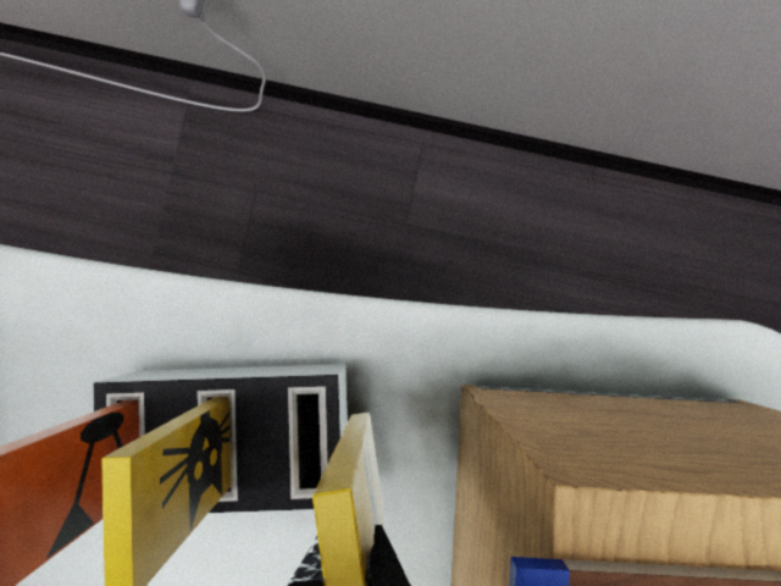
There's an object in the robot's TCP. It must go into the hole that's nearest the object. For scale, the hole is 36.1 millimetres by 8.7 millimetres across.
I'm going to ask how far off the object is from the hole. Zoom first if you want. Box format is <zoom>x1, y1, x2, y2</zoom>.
<zoom>190, 306, 470, 586</zoom>
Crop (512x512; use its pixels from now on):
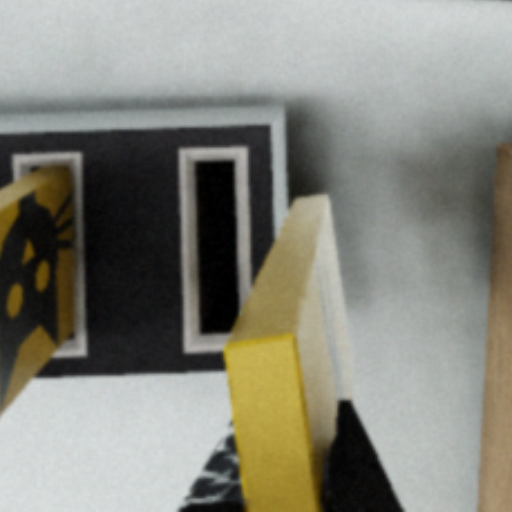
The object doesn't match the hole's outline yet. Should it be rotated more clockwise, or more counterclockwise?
It should be rotated more clockwise.
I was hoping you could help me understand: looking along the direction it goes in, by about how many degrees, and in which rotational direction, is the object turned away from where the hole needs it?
7° counterclockwise
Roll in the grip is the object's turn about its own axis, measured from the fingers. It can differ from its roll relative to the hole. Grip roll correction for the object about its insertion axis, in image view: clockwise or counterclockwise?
clockwise
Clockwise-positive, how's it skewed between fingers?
-7°
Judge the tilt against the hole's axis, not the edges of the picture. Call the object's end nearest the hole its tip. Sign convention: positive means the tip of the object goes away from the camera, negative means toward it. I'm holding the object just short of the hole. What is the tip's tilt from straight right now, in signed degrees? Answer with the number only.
5
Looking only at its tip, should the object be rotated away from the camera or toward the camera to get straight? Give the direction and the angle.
Toward the camera, 5°
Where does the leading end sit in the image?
[323, 282]
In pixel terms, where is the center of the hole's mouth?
[216, 249]
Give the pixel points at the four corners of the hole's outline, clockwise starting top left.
[187, 157], [239, 155], [244, 341], [192, 343]
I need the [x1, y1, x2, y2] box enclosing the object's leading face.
[293, 193, 354, 373]
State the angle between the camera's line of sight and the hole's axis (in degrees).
19 deg
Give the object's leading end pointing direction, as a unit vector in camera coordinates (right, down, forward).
[-0.01, 0.10, 0.99]
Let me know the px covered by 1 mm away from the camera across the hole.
4.9
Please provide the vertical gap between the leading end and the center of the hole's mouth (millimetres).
5.9 mm
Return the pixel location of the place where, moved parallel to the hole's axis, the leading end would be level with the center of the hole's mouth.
[324, 272]
